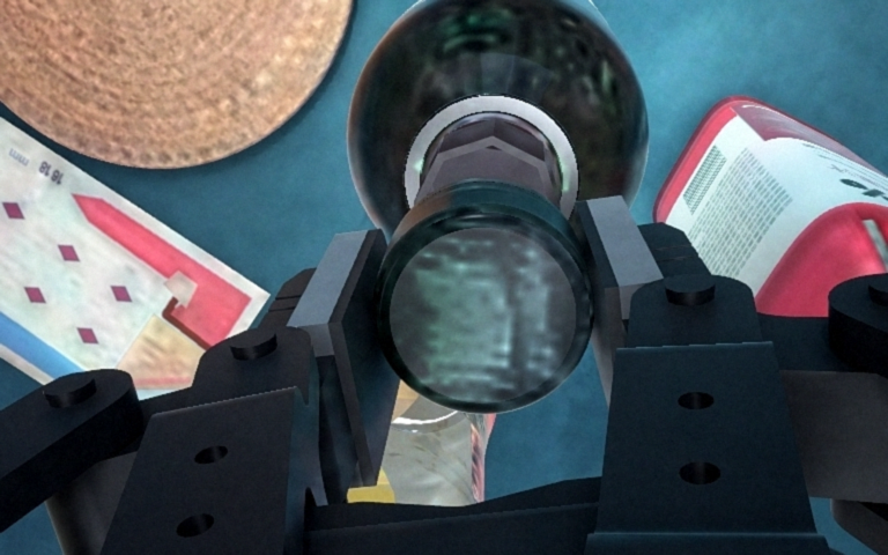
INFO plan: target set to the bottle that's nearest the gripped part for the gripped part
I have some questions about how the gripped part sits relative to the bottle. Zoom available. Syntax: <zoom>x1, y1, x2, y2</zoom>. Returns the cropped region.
<zoom>220, 40, 620, 440</zoom>
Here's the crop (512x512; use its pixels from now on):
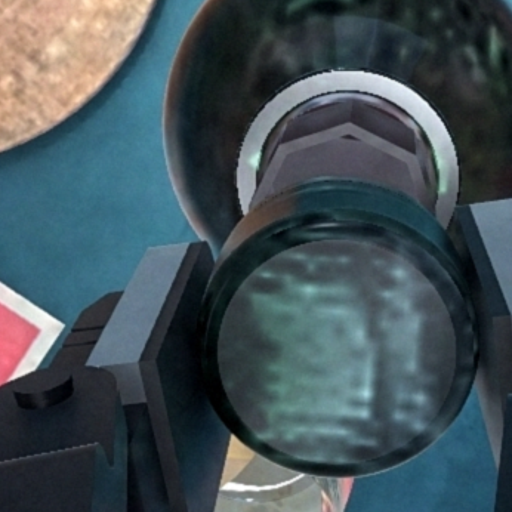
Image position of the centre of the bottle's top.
[341, 215]
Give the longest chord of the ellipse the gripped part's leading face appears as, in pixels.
253
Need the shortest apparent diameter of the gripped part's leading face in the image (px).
240
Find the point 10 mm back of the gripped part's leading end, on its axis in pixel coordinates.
[337, 327]
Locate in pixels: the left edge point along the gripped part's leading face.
[213, 285]
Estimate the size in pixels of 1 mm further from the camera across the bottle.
7.5
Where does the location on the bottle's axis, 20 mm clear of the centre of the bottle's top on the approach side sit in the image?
[335, 266]
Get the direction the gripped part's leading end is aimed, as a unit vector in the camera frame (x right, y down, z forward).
[0.05, -0.30, 0.95]
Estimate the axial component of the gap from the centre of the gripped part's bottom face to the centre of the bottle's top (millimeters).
17.9
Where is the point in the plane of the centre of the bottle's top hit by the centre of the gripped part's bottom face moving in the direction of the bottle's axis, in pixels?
[344, 250]
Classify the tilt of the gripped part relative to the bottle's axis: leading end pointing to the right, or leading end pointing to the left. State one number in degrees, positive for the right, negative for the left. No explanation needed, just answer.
-1
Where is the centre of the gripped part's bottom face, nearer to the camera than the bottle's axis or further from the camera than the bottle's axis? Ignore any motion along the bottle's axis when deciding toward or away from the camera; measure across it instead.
Further
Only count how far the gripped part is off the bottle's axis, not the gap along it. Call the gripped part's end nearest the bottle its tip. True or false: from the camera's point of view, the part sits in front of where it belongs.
False
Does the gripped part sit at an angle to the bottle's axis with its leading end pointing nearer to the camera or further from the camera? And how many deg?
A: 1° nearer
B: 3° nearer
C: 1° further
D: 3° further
D
